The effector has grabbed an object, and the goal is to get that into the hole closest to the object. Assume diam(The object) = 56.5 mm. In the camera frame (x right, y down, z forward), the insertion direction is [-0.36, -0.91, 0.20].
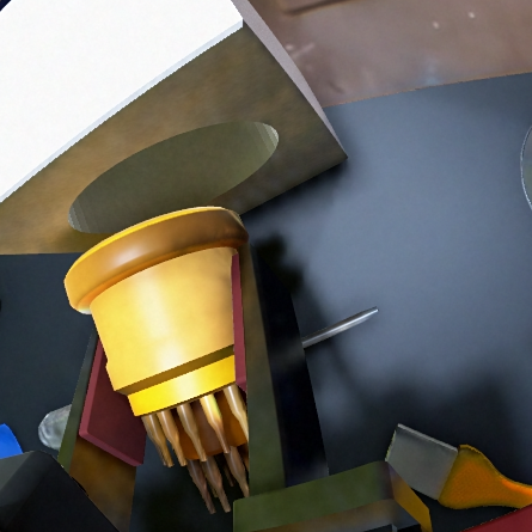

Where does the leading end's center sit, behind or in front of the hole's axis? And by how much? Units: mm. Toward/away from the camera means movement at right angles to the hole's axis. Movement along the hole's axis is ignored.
Behind, 21.7 mm

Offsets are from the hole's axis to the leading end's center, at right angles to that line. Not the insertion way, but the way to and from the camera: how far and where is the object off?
21.7 mm too far from the camera

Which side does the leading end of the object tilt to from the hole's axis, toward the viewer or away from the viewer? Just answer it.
Away

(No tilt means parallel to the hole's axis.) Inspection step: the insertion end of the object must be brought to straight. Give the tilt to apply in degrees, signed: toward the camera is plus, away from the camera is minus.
3.9°

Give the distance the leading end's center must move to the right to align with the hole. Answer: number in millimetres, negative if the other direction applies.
13.2

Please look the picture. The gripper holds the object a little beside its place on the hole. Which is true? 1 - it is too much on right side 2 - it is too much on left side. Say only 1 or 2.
2
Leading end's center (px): x=151, y=249
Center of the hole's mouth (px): x=176, y=184
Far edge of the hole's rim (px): x=182, y=213
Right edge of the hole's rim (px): x=277, y=144
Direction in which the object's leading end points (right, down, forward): [-0.35, -0.90, 0.26]
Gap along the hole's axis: 8.9 mm
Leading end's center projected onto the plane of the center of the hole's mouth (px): x=141, y=223
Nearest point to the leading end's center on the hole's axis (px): x=189, y=215
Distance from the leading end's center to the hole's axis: 25.4 mm
